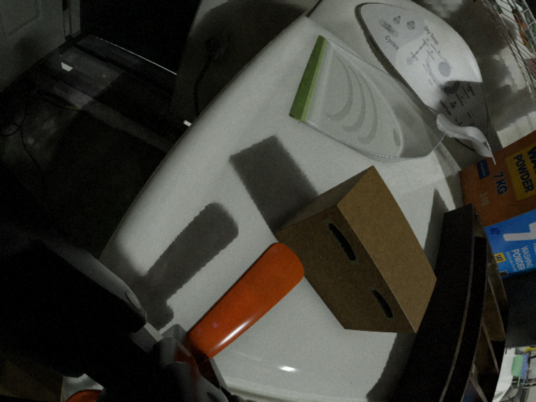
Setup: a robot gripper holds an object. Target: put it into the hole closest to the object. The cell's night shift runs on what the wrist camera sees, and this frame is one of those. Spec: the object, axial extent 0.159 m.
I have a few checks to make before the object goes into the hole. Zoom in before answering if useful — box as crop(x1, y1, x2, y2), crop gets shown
crop(150, 120, 390, 360)
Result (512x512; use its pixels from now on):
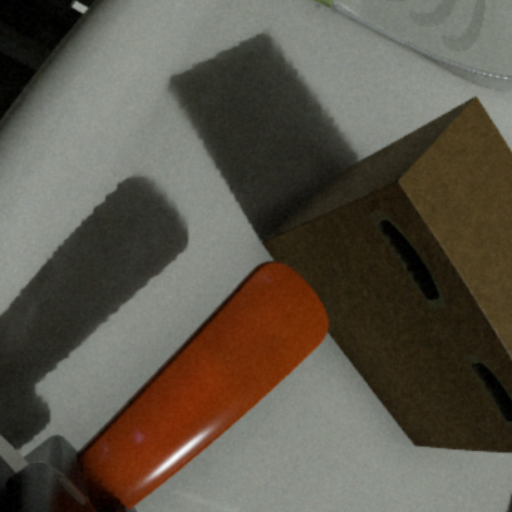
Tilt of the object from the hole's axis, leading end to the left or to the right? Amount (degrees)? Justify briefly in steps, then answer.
Leading end at [308, 286]
50 mm back along its center line: [140, 446]
If it were straight, that would be at [139, 444]
The difference has a component of 0.4 px to the left
At about 5.19 px/mm, that's 0.4 / 5.19 = 0.1 mm
Its back end leans asin(0.1 / 50) = 0° that way
Final answer: 0°
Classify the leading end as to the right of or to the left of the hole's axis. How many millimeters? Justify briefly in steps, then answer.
Leading end at [308, 286], hole at [411, 260]
Gap along the axis ≈ 19.2 mm
Pushed straight in, it lands at [356, 237]
Its miss has a component of 56.3 px to the left
Scale that way ≈ 4.17 px/mm
Offset = 56.3 / 4.17 = 13.5 mm
Final answer: 13.5 mm left
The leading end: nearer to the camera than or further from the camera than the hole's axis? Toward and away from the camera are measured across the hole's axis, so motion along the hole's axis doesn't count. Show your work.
Leading end at [308, 286], hole at [411, 260]
Gap along the axis ≈ 19.2 mm
Pushed straight in, it lands at [356, 237]
Its miss has a component of 19.4 px further from the camera
Scale that way ≈ 2.66 px/mm
Offset = 19.4 / 2.66 = 7.3 mm
Final answer: further
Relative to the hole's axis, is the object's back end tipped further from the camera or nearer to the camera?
further
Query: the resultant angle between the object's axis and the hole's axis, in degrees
8
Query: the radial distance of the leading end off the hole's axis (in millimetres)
15.4
